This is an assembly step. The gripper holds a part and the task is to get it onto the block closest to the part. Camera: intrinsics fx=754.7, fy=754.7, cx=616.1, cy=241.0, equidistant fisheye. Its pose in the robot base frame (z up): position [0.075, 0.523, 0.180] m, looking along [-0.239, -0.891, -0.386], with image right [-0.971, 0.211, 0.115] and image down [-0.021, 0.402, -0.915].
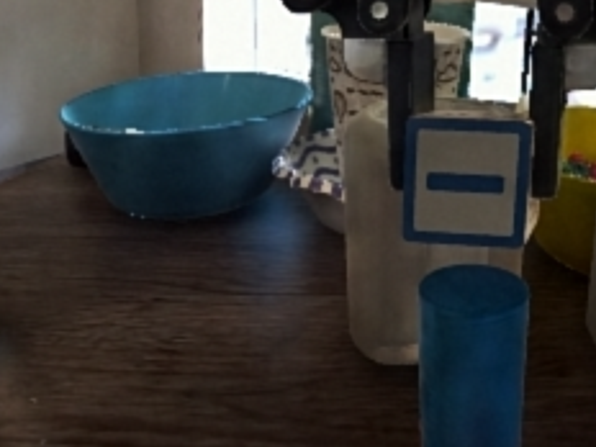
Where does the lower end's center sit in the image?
(474, 231)
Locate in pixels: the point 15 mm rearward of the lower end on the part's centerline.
(475, 173)
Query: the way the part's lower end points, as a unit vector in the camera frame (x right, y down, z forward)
[-0.06, 0.97, 0.22]
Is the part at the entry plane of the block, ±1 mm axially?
no
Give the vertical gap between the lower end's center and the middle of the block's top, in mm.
15.4
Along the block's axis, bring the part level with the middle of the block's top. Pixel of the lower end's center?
(472, 286)
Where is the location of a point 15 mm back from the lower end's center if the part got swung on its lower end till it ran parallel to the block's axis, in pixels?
(477, 175)
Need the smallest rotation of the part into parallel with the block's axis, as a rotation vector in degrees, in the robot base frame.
[-10, -1, 0]
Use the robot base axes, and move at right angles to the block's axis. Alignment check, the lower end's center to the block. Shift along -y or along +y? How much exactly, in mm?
0.3 mm +y
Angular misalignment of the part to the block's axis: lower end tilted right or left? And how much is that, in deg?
1° right
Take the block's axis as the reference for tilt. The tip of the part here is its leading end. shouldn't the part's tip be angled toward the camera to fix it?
no
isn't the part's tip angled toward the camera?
yes
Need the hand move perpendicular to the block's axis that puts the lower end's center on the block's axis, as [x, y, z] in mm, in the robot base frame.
[-0.5, 0.3, 0.0]
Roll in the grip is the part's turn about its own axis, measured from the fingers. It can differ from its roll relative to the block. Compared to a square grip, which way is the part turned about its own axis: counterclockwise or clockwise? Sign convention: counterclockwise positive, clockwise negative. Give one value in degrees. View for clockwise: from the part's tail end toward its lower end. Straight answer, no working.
0
